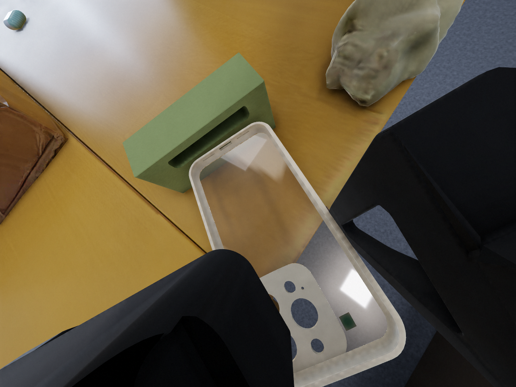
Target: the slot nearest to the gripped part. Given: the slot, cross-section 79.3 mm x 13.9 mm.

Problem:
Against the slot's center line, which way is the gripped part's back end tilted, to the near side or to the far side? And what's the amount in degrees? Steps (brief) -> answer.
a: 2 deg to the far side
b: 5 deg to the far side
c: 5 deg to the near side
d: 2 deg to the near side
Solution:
Leading end at (224, 144)
50 mm back along its center line: (248, 194)
If it were straight, that would be at (255, 193)
The difference has a component of 1.9 px to the near side
At about 0.48 px/mm, that's 1.9 / 0.48 = 4.0 mm
Its back end leans asin(4.0 / 50) = 5° that way, so its leading end points to the far side
So: c
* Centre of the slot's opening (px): (209, 139)
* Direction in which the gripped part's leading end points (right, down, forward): [-0.42, -0.81, 0.40]
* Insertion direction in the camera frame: [-0.51, -0.80, 0.33]
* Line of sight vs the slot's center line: 48 deg
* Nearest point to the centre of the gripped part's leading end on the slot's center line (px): (215, 149)
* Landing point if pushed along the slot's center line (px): (218, 134)
